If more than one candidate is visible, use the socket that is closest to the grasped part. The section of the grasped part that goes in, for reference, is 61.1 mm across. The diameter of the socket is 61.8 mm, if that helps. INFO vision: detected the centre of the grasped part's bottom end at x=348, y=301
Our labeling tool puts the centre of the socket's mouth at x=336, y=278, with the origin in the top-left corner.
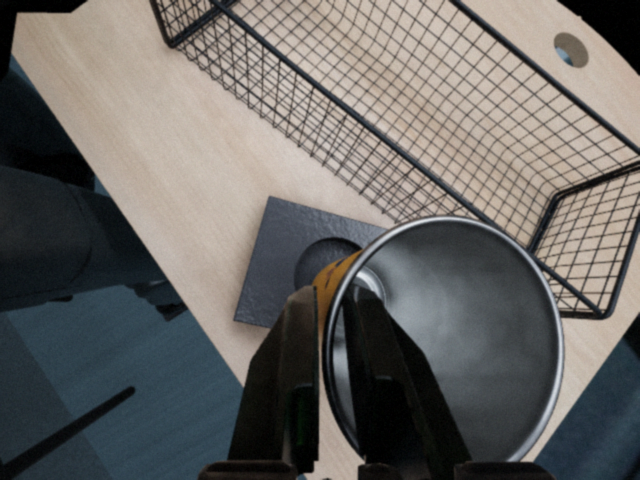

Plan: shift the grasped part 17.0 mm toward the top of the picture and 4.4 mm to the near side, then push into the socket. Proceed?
No. Swing the grasped part's back end 8 deg toward the top of the picture, pivoting on its leading end. Then make that move, and slide it straight in.
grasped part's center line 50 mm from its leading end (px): x=376, y=313
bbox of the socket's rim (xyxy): [293, 237, 376, 323]
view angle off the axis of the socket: 16 deg
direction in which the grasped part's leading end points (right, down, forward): [-0.20, 0.08, 0.98]
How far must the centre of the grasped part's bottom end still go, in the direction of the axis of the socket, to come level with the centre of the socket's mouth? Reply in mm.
Hard to tell from this far: about 0 to 9 mm. A closer look would settle it.
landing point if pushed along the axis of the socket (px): x=347, y=301
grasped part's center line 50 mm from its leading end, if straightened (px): x=376, y=300
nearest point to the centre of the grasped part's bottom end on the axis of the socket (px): x=338, y=278
